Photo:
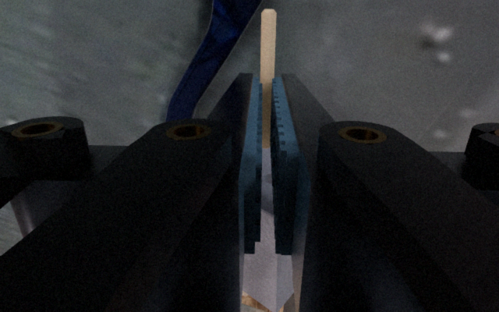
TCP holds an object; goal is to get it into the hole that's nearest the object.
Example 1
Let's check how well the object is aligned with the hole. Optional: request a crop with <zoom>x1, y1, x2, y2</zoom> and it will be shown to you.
<zoom>190, 60, 330, 200</zoom>
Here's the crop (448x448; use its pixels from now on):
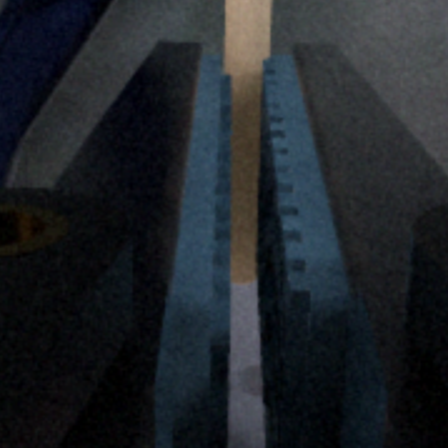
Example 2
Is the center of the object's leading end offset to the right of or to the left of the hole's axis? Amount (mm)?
left, 2.7 mm
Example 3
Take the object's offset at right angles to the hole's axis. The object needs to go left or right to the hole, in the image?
Right
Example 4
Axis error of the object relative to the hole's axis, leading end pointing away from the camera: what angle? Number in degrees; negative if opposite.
-5
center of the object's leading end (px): (241, 279)
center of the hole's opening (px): (264, 380)
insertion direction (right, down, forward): [0.03, 0.86, 0.51]
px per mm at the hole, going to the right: 8.6
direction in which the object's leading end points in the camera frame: [0.00, 0.90, 0.44]
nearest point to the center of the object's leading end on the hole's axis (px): (265, 279)
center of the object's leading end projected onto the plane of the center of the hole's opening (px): (241, 380)
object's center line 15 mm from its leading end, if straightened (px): (241, 152)
